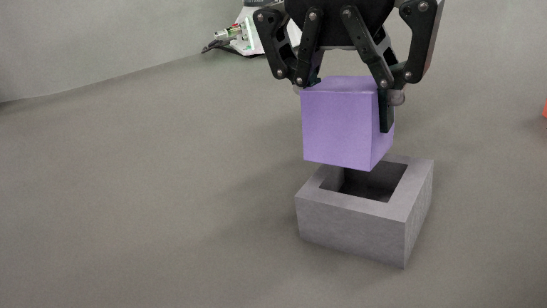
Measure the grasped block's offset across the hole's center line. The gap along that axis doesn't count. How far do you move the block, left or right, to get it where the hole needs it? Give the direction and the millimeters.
12.2 mm right
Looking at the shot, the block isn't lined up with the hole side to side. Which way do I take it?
Right
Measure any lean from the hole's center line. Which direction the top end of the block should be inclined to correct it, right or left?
It should be inclined to the left.
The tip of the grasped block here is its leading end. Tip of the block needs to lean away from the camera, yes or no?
Yes
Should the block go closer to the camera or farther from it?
Closer
